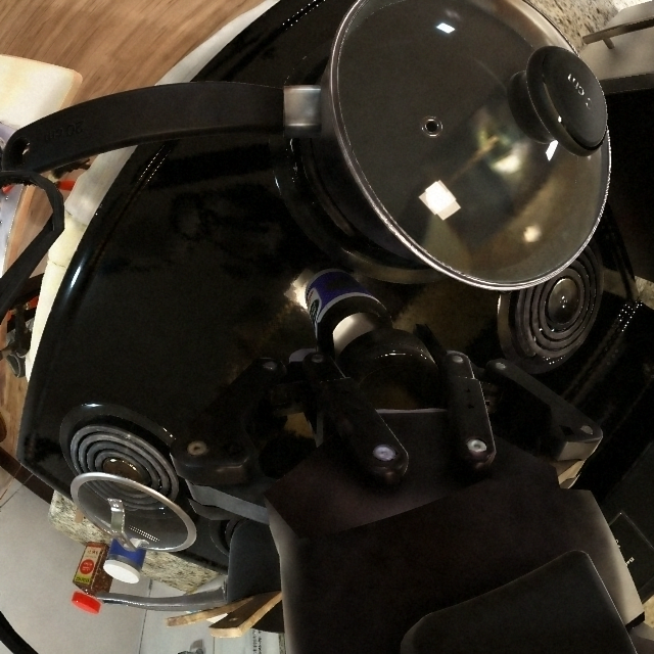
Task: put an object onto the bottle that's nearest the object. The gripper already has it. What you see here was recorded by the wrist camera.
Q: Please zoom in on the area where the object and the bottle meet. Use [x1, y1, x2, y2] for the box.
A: [270, 270, 430, 430]
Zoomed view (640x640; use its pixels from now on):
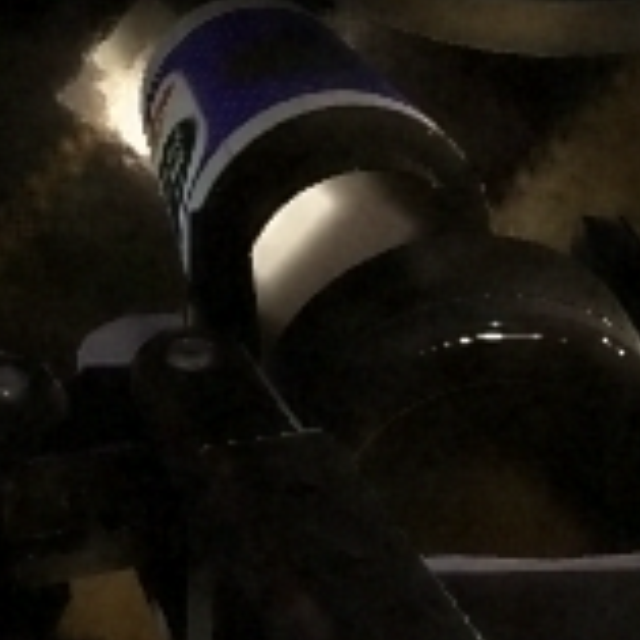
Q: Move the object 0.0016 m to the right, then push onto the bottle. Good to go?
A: Not yet. That move goes the wrong way. Swing the object's back end 6° to the right and 6° toward the top of the picture, pivoting on its leading end. Shift the object 0.0016 m to the left. Then guide it straight on.
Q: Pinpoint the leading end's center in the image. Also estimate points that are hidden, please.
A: (450, 406)
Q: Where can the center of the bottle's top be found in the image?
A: (364, 288)
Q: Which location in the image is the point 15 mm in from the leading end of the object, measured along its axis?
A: (477, 489)
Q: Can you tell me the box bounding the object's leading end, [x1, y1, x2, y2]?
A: [254, 230, 637, 554]
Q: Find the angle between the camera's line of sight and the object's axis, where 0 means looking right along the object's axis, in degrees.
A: 37°
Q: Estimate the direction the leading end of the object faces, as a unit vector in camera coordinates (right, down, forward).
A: [-0.04, -0.45, 0.89]
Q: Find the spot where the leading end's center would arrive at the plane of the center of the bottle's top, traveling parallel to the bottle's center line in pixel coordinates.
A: (376, 287)
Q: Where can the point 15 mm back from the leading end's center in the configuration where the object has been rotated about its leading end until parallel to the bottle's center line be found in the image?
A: (493, 475)
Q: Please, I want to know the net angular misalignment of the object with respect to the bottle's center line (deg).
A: 9°
